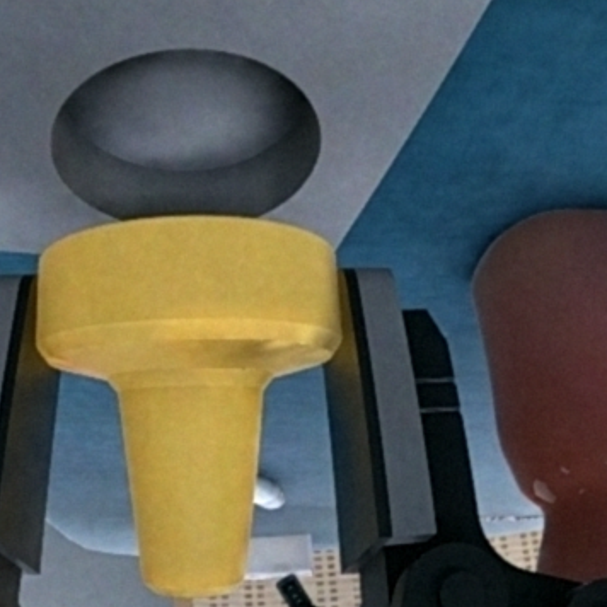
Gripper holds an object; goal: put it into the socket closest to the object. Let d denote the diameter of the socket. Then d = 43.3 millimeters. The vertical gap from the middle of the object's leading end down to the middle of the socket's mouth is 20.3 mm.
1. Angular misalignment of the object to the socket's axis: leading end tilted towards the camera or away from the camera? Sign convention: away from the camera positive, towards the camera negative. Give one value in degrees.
-17
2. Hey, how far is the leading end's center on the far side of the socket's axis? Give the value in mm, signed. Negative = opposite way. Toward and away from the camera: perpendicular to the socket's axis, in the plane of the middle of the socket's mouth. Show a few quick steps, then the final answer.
Leading end at [187, 262], socket at [187, 153]
Gap along the axis ≈ 20.3 mm
Pushed straight in, it lands at [185, 154]
Its miss has a component of 0.8 px away from the camera
Scale that way ≈ 4.14 px/mm
Offset = 0.8 / 4.14 = 0.2 mm
Answer: 0.2
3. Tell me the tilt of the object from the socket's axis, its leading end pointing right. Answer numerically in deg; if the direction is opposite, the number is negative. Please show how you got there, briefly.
Leading end at [187, 262]
30 mm back along its center line: [191, 477]
If it were straight, that would be at [190, 471]
The difference has a component of 0.6 px right
At about 7.75 px/mm, that's 0.6 / 7.75 = 0.1 mm
Its back end leans asin(0.1 / 30) = 0° that way
Answer: 0
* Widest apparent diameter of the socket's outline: 270 px
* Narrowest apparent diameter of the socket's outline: 182 px
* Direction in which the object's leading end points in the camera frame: [-0.01, -0.98, 0.19]
